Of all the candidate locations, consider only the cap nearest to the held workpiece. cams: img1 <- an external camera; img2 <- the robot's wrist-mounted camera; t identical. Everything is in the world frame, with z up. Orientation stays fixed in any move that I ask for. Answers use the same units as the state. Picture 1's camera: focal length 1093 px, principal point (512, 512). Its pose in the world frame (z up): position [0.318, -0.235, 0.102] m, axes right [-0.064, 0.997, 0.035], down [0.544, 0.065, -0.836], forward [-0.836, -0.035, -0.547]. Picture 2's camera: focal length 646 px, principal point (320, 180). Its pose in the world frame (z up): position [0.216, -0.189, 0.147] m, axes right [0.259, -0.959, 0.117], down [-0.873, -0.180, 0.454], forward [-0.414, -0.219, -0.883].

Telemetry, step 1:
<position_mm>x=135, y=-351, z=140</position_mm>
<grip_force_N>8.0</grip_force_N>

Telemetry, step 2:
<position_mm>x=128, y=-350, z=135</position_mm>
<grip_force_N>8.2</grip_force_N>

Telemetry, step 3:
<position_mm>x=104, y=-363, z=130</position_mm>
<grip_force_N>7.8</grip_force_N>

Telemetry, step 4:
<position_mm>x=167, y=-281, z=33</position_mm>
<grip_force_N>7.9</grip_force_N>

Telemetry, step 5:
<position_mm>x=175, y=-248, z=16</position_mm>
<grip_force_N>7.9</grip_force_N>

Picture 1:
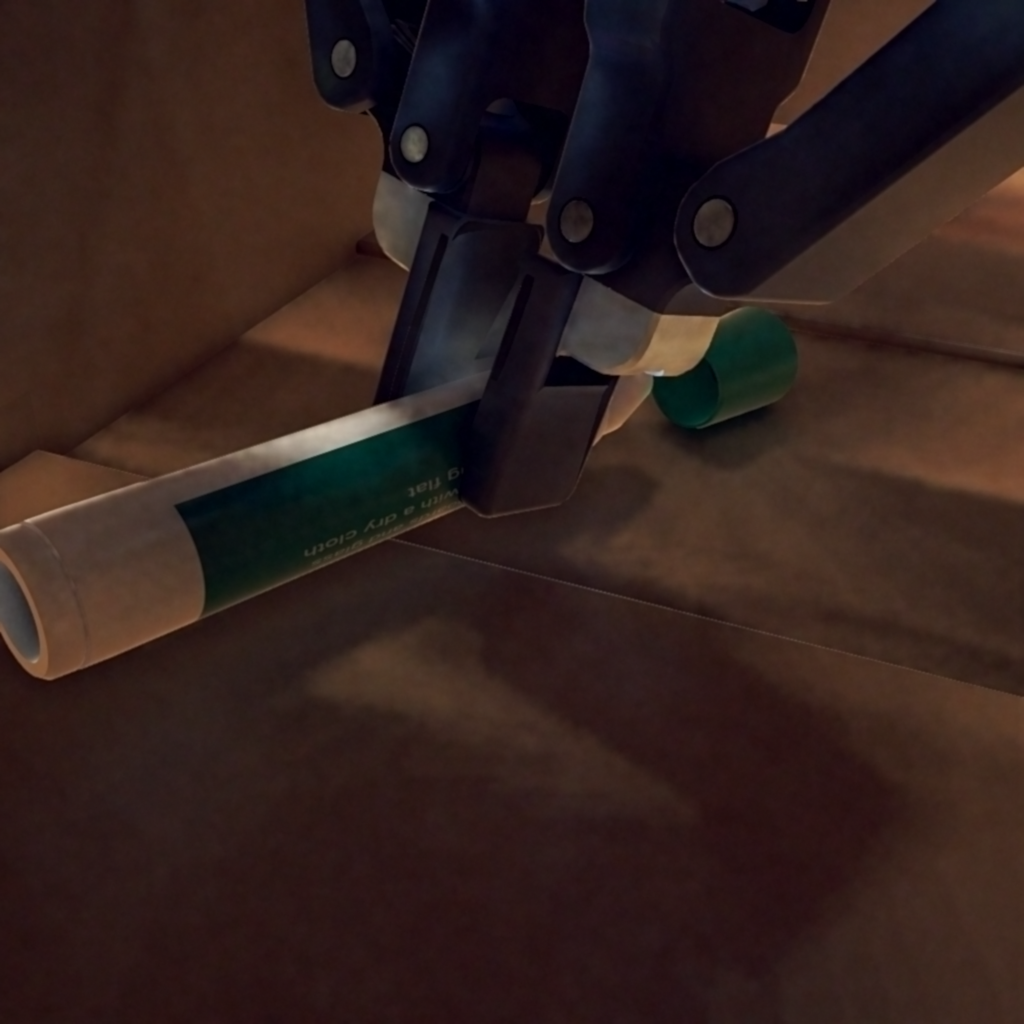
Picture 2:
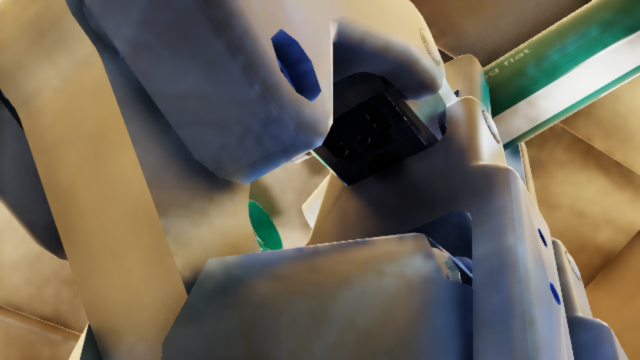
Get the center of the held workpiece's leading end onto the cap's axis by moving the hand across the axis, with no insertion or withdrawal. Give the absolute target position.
x=177, y=-246, z=12

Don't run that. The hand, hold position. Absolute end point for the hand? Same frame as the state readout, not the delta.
x=175, y=-248, z=16

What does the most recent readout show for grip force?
7.9 N

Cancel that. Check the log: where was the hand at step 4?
x=167, y=-281, z=33
